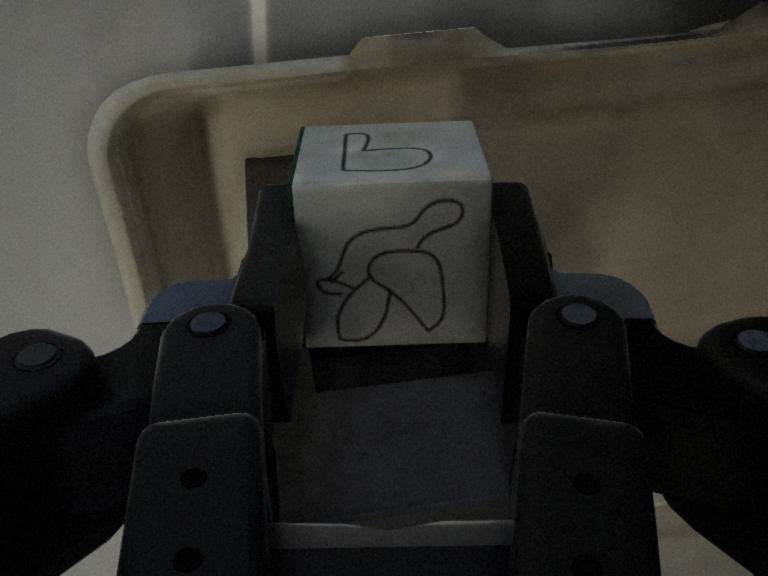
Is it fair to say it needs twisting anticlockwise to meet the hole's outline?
Yes
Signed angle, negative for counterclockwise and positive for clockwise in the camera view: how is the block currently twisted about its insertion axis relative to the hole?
9°
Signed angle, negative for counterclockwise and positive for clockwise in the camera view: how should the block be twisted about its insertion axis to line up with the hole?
-9°
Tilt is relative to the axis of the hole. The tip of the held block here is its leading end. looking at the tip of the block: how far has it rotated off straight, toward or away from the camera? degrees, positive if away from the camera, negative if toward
-6°
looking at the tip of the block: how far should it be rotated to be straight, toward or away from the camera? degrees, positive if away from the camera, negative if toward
+6°
